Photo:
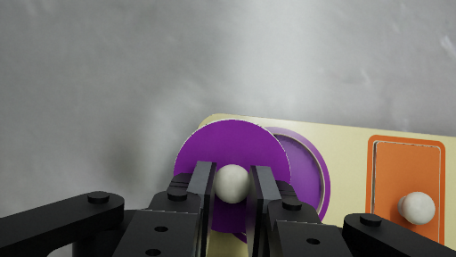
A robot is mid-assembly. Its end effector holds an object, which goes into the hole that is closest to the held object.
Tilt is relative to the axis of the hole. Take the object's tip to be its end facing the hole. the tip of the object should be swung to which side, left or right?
left
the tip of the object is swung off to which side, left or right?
right
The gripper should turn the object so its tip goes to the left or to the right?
So the tip goes to the left.
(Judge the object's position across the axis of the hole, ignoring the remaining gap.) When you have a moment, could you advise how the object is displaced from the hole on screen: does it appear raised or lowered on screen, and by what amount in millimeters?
Raised, 4.8 mm
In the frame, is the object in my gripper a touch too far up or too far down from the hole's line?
up
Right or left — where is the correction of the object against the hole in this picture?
Right
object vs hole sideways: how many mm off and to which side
19.5 mm, left
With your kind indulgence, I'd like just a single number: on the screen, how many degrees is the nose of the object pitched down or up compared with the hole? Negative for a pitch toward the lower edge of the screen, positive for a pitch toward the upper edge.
+16°
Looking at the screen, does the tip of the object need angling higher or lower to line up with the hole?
Lower
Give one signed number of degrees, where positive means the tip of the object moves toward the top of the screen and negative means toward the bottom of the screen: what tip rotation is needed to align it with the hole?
-16
